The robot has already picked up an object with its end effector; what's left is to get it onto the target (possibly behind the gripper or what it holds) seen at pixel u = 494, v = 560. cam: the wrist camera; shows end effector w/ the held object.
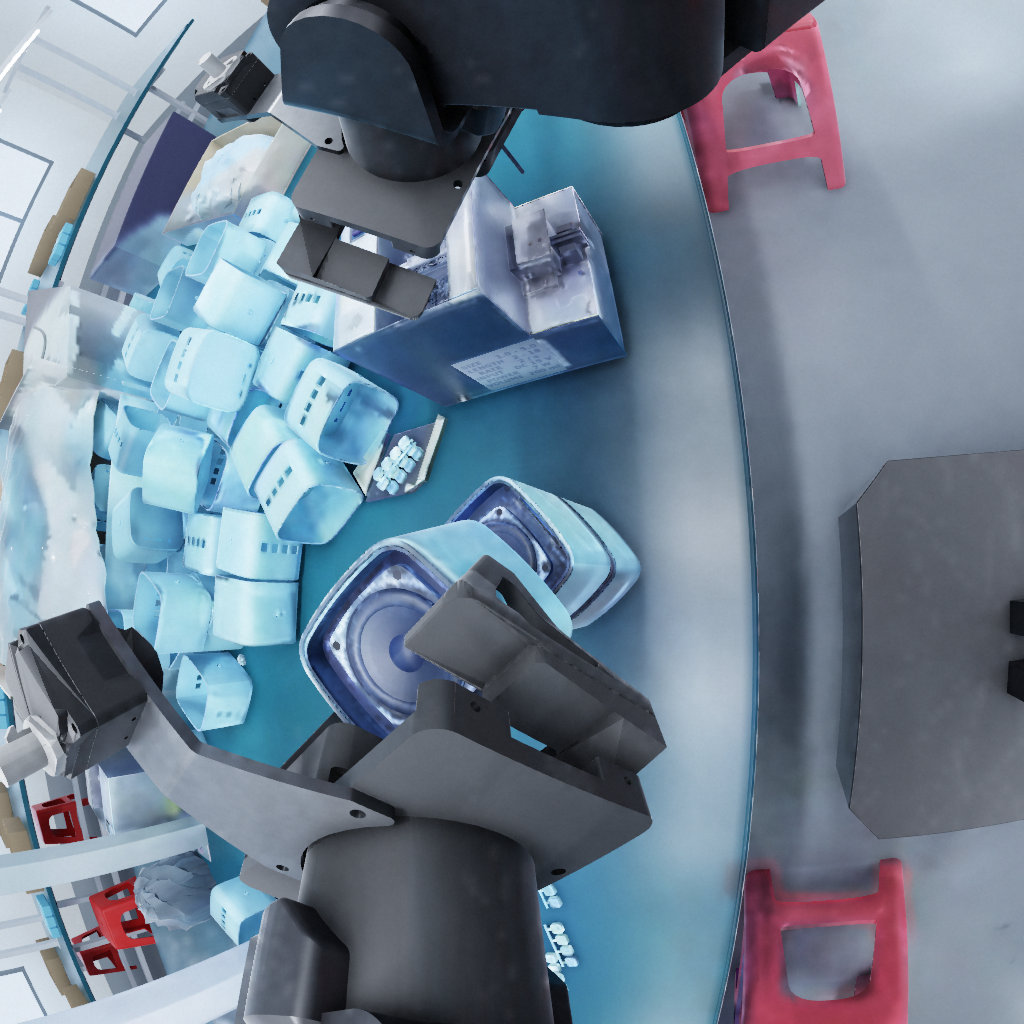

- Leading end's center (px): (472, 620)
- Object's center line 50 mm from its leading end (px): (419, 658)
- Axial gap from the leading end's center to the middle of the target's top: 44.2 mm
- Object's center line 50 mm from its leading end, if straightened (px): (400, 628)
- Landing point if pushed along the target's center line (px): (518, 615)
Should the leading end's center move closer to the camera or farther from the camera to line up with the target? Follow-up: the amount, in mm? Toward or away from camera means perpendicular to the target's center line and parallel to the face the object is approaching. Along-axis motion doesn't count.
Farther, 13.4 mm
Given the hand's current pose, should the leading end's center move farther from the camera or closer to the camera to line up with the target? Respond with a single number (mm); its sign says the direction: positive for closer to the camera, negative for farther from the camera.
-13.4
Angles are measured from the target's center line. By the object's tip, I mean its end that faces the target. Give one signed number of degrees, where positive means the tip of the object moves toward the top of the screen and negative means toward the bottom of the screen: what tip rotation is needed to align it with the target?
-12.1
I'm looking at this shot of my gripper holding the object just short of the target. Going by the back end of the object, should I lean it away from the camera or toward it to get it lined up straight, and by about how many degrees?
Away from the camera, 8.6°
